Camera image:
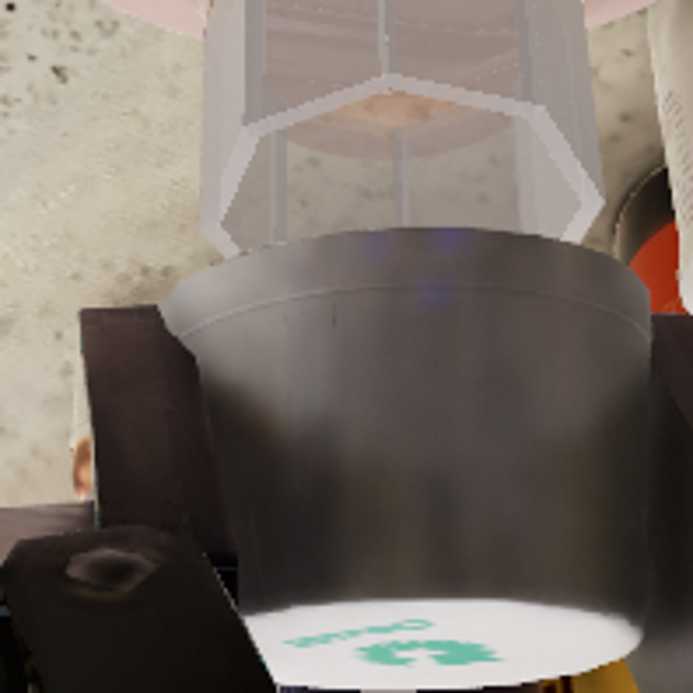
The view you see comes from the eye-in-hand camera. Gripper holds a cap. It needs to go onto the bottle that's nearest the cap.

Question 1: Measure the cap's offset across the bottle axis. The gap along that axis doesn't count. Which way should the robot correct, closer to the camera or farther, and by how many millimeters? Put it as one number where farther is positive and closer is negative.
-2.4 mm

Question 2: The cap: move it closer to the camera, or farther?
Closer

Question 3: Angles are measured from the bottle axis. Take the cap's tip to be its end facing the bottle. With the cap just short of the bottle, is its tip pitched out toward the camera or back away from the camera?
Out toward the camera

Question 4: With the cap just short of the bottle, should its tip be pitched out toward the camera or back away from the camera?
Back away from the camera

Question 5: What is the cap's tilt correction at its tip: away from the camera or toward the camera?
The tip needs 20.7° away from the camera.
